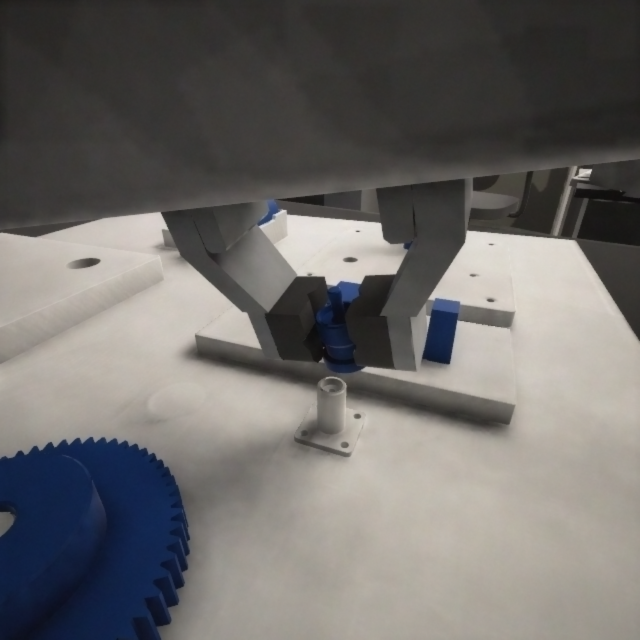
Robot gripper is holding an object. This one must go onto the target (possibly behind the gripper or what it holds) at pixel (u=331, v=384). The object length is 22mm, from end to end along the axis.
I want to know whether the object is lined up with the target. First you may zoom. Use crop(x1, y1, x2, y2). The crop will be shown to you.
crop(260, 270, 450, 460)
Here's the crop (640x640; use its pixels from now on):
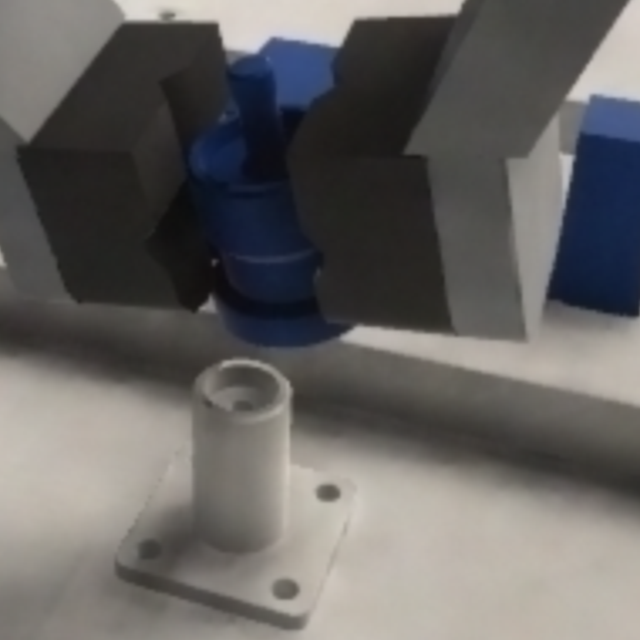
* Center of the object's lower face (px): [299, 295]
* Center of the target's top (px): [241, 387]
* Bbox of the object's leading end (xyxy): [217, 243, 384, 353]
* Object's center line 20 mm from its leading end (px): [252, 84]
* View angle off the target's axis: 52 deg
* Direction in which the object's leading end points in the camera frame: [0.21, 0.82, 0.53]
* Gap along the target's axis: 8.5 mm
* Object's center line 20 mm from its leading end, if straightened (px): [307, 69]
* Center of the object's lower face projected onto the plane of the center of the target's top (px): [296, 379]
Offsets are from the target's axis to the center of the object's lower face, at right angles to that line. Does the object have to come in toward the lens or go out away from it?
in
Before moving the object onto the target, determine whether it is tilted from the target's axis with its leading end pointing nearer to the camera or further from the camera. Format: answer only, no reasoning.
Further
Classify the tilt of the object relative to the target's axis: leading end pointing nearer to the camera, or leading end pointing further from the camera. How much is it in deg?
Further, 5 deg
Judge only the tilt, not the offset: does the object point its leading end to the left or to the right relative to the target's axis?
Right
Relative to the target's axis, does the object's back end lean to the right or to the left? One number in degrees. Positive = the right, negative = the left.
-12
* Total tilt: 13 deg
